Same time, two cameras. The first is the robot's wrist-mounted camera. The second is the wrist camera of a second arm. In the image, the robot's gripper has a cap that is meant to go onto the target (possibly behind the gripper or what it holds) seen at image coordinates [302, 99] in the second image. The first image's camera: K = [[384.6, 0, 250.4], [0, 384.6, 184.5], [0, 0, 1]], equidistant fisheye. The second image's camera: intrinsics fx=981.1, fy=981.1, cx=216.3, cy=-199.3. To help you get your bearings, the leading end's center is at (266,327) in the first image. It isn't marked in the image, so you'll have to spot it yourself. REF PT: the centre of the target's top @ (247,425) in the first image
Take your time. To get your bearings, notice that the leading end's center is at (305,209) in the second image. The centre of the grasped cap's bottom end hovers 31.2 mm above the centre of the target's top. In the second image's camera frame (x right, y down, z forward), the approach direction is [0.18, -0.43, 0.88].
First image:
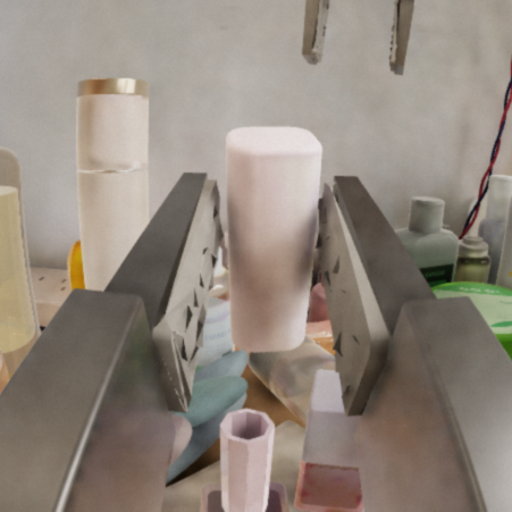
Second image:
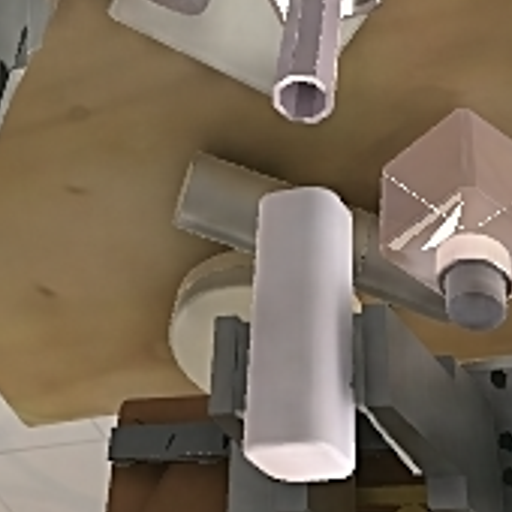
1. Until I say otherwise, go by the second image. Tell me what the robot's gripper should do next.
Swing the cap's back end 5° left and 13° to the near side, pivoting on its leading end. Move the cap 3.5 mm left and 1.3 mm to the far side. Then slide it straight on.
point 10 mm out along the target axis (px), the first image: (248,397)
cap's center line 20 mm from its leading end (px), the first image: (269,252)
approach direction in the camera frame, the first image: [-0.02, 0.99, 0.14]
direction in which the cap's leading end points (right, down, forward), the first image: [0.00, 0.93, 0.37]
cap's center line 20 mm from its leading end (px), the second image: (302,314)
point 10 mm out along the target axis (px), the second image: (298,132)
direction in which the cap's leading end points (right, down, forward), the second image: [0.10, -0.63, 0.77]
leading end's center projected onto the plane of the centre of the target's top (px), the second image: (319,97)
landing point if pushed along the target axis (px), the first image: (261,426)
